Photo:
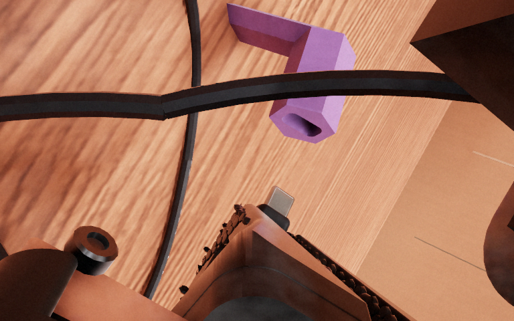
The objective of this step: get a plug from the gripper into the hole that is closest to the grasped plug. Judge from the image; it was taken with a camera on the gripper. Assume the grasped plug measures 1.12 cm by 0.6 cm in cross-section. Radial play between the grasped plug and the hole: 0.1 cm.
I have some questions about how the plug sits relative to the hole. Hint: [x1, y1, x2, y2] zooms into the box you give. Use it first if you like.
[190, 50, 390, 250]
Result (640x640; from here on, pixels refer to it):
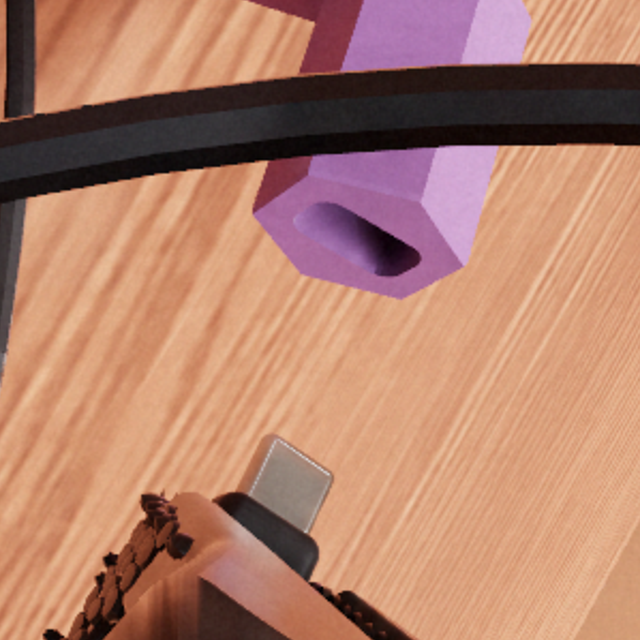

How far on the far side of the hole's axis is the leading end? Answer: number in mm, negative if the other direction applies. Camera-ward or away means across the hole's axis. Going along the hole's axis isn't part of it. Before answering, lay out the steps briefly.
Leading end at (301, 452), hole at (357, 240)
Gap along the axis ≈ 25.3 mm
Pushed straight in, it lands at (367, 232)
Its miss has a component of 10.7 px closer to the camera
Scale that way ≈ 5.14 px/mm
Offset = 10.7 / 5.14 = 2.1 mm
Answer: -2.1

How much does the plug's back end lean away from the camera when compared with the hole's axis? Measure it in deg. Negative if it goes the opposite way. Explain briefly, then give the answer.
If it were straight, the plug would be seen about 67° from end-on
It's seen about 68° from end-on
Its back end leans 68 - 67 = 1° farther from the camera, so its leading end points closer to the camera
Answer: 1

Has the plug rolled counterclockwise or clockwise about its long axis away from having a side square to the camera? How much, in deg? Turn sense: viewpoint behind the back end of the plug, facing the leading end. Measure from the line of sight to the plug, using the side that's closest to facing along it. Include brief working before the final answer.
Across its leading end, its midline runs from (267, 429) to (335, 475)
Square to the camera, that would run from (262, 433) to (340, 471)
So it's rolled about 22° clockwise
Answer: 22° clockwise
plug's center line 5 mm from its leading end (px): (279, 497)
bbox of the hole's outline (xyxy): [294, 202, 420, 277]
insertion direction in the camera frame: [0.29, -0.85, 0.43]
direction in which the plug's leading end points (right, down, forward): [0.42, -0.81, 0.40]
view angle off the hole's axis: 59°
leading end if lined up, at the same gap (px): (291, 458)
